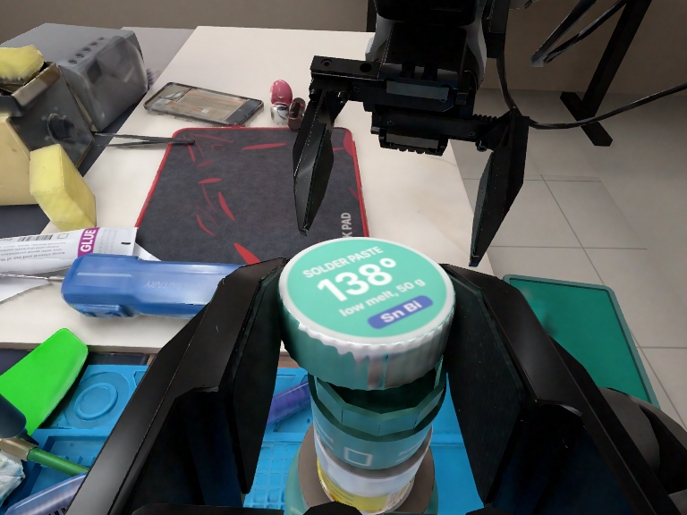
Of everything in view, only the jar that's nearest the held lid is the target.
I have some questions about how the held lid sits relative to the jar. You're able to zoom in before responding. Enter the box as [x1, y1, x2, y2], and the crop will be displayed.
[230, 225, 520, 515]
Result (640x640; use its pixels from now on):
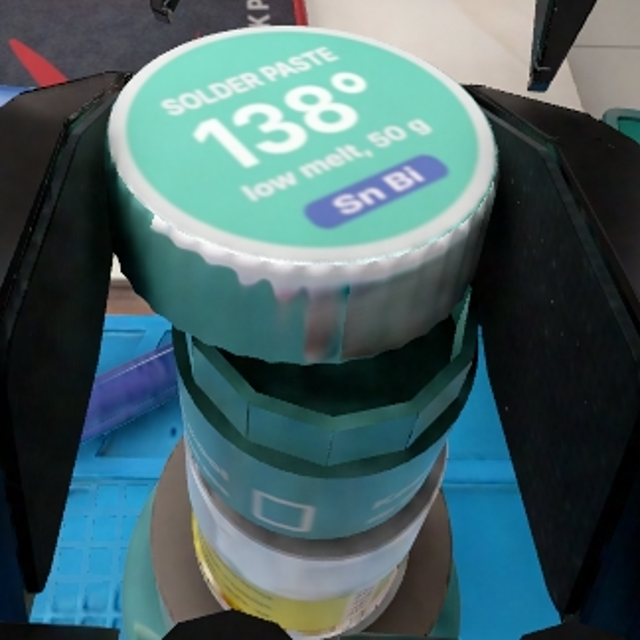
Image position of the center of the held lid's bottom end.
[293, 216]
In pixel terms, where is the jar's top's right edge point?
[485, 303]
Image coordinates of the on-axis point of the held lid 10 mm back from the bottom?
[300, 140]
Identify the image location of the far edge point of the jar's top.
[344, 160]
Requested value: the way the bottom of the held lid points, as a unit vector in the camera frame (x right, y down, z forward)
[-0.04, 0.83, 0.56]
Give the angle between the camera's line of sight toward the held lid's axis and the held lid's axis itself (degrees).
47°
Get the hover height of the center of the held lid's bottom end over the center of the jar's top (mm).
7 mm
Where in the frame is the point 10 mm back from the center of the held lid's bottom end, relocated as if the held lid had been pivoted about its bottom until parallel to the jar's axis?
[299, 156]
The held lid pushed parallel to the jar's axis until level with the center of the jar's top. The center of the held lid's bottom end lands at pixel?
[290, 251]
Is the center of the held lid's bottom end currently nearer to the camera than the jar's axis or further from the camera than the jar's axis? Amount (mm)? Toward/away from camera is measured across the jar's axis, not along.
Further, 3 mm
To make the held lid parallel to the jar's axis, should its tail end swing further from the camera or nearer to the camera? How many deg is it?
Nearer, 12°
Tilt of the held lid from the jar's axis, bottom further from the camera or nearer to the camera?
Nearer
